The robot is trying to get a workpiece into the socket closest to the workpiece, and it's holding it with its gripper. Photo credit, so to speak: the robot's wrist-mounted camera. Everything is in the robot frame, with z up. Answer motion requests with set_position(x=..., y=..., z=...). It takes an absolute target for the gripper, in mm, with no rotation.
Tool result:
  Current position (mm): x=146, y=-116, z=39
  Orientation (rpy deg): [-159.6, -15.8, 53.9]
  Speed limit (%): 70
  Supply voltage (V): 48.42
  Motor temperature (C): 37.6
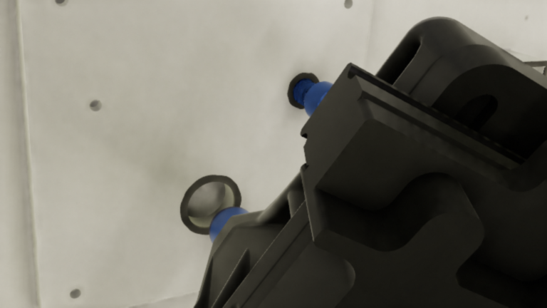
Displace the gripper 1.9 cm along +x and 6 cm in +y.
set_position(x=165, y=-56, z=39)

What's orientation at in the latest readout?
[-159.6, -15.8, 53.9]

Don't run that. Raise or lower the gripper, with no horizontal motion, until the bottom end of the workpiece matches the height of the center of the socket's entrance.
set_position(x=146, y=-116, z=33)
